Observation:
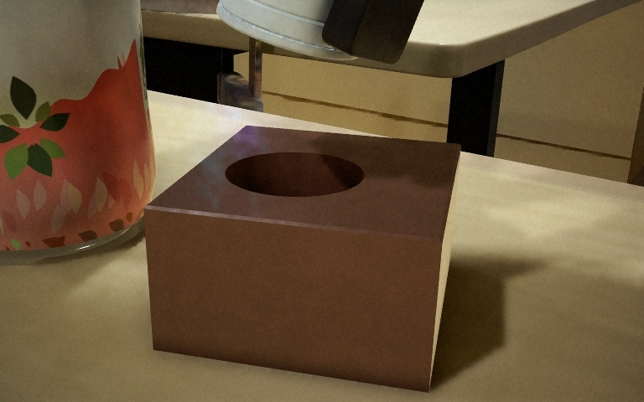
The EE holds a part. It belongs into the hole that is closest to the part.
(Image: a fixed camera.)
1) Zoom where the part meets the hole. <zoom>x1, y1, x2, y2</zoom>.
<zoom>110, 0, 500, 390</zoom>
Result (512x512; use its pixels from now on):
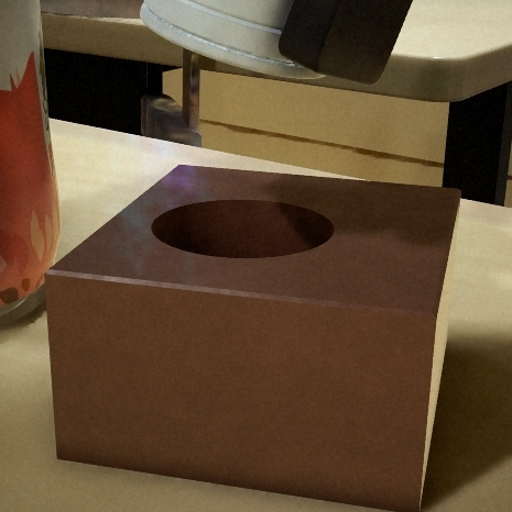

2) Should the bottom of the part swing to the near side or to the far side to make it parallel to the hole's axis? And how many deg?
3.9 degrees to the near side

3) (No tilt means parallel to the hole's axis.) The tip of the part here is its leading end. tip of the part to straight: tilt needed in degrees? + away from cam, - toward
-3.9°

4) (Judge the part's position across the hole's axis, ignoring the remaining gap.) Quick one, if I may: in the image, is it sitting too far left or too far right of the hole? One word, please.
left

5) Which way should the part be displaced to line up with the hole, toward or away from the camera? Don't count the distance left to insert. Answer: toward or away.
away

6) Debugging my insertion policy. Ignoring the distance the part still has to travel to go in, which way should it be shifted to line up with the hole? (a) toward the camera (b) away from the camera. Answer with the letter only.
b
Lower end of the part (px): (235,44)
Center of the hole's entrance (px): (243,226)
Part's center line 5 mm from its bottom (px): (244,14)
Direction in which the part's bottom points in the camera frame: [-0.29, 0.87, 0.40]
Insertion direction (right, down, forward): [-0.02, 0.93, 0.36]
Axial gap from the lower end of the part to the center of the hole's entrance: 33.0 mm
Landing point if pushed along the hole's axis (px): (234,236)
